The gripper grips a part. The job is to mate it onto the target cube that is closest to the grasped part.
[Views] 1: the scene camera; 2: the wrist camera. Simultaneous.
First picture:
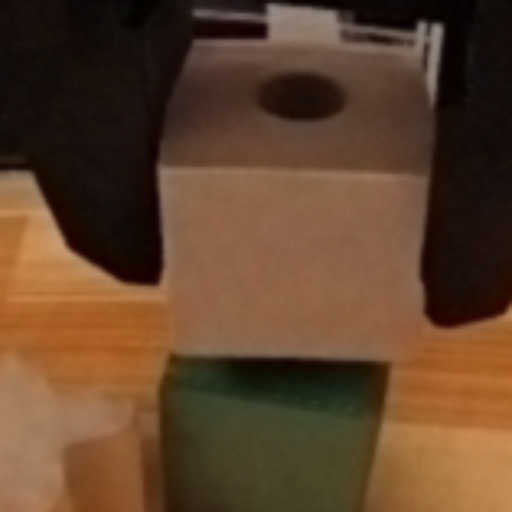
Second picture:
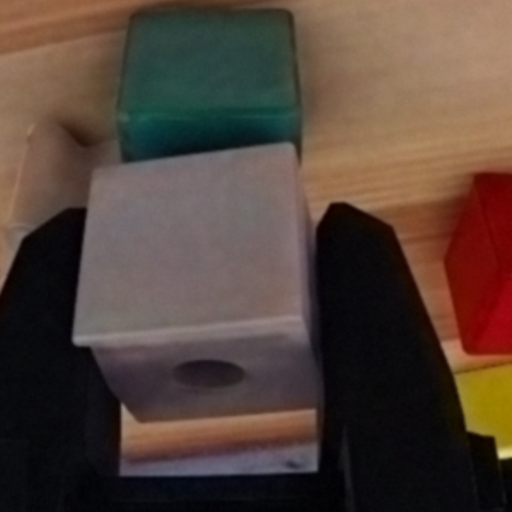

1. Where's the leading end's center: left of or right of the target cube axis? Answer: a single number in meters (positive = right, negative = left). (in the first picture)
0.000
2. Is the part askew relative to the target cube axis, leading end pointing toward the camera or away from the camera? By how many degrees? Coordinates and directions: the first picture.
6.1° away
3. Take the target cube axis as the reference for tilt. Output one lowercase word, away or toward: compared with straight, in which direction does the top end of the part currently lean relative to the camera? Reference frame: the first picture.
toward
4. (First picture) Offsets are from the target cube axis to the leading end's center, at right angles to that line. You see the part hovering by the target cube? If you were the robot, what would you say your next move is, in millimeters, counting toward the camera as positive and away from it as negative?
+1 mm
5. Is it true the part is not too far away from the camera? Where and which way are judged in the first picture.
No
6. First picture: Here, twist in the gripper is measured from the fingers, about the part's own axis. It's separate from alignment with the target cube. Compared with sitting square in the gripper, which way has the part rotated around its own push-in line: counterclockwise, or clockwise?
It has rotated counterclockwise, by 8.5 degrees.
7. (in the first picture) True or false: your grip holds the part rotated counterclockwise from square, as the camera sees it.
True
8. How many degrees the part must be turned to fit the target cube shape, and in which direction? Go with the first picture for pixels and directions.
10.2° clockwise
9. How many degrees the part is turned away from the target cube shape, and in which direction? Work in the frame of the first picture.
10.2° counterclockwise
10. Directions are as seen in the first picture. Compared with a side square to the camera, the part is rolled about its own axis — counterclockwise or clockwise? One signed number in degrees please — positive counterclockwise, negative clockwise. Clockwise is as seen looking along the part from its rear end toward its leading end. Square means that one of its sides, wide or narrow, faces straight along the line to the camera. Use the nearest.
2.3
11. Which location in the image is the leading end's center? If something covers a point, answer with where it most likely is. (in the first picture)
x=292, y=282
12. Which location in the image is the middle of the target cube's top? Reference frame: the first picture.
x=287, y=327
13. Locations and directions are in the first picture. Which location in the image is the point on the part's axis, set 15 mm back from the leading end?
x=296, y=194
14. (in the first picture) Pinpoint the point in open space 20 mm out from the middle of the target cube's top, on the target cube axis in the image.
x=297, y=204
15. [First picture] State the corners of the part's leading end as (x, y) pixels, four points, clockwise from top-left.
x=184, y=214, x=398, y=220, x=415, y=366, x=171, y=358
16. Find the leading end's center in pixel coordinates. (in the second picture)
x=211, y=210
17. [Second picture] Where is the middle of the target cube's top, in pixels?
x=211, y=181
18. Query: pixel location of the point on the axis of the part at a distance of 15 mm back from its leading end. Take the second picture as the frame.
x=210, y=293
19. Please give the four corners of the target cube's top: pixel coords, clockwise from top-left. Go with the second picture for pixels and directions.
x=112, y=115, x=303, y=111, x=297, y=237, x=133, y=241
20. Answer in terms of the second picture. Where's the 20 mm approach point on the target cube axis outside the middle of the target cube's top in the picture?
x=210, y=279
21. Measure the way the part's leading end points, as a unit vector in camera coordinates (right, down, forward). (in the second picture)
[-0.05, -0.80, 0.60]
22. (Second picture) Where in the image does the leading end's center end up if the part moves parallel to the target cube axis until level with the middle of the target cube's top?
x=212, y=177
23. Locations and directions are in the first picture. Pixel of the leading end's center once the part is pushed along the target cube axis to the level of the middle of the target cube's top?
x=289, y=324
